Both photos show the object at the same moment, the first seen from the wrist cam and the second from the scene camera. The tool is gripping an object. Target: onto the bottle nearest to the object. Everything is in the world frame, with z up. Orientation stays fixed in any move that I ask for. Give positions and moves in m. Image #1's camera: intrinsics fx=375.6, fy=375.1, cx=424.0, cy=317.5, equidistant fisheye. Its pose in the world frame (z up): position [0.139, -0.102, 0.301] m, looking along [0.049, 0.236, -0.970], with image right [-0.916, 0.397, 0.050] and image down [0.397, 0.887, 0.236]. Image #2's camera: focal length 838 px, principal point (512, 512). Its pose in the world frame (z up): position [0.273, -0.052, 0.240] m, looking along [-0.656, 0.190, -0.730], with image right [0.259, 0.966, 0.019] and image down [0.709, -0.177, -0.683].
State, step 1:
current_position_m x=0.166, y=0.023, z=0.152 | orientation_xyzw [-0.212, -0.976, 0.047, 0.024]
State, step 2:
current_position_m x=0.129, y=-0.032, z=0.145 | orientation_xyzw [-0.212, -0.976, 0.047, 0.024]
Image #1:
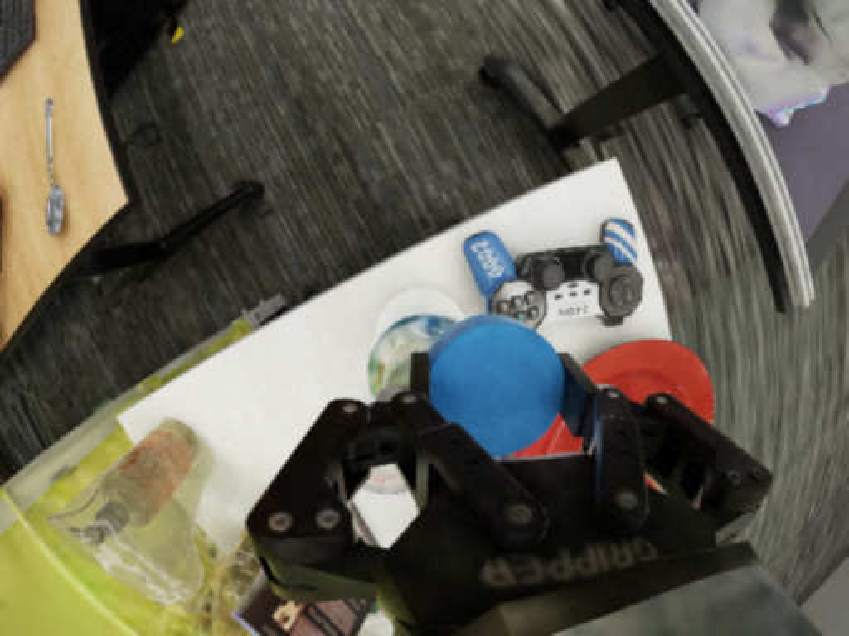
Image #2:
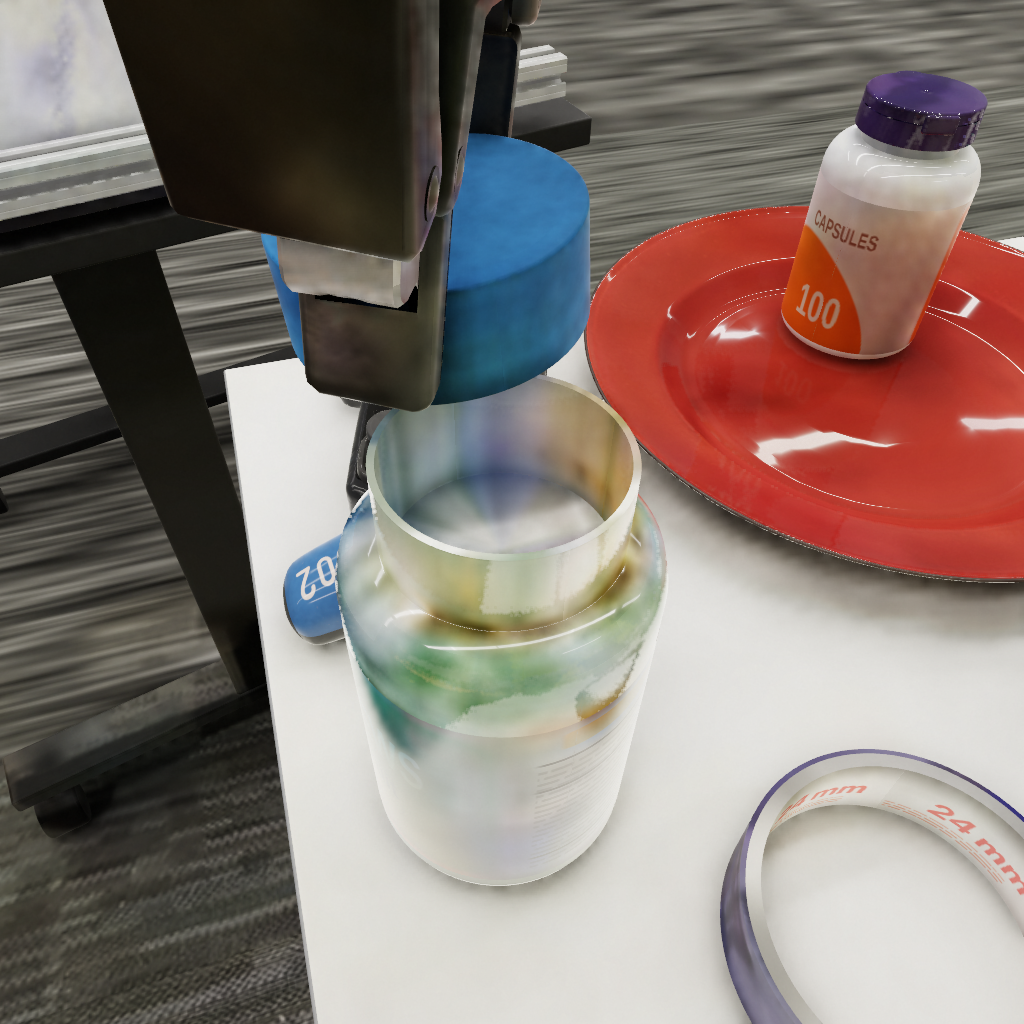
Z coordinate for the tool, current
0.145 m

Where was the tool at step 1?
x=0.166, y=0.023, z=0.152
